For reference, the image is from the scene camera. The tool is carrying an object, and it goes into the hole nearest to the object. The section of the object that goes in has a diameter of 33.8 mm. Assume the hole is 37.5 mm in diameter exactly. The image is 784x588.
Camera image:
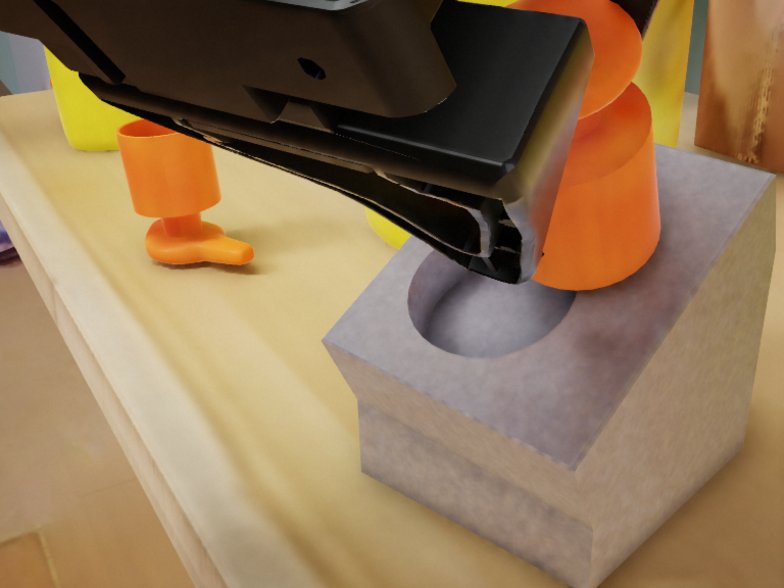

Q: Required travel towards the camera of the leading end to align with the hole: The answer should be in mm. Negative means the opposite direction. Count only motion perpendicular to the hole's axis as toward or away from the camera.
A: 7
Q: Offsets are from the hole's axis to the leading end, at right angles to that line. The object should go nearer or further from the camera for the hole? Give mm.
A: Nearer, 7 mm.
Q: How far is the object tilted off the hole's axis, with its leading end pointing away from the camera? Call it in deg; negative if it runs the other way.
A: 3
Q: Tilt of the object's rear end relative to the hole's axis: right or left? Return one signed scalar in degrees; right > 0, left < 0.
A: 4
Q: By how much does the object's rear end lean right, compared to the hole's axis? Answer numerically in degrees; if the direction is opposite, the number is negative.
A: 4
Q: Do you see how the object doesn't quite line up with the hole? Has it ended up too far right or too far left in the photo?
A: It's ended up too far right.
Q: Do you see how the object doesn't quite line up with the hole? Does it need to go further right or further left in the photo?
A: It needs to go further left.
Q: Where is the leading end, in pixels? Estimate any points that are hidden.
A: (580, 228)
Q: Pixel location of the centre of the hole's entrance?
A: (490, 286)
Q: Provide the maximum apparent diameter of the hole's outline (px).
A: 174
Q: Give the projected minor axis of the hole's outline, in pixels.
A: 130
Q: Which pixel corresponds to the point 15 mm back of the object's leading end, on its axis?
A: (575, 180)
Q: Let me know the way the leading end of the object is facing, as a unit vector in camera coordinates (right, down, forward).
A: [0.22, 0.59, 0.78]
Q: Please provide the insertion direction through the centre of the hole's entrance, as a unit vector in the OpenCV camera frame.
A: [0.30, 0.61, 0.73]
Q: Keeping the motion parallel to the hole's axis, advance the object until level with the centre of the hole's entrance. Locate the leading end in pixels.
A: (582, 235)
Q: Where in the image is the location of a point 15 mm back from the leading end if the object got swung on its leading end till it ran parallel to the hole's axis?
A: (569, 179)
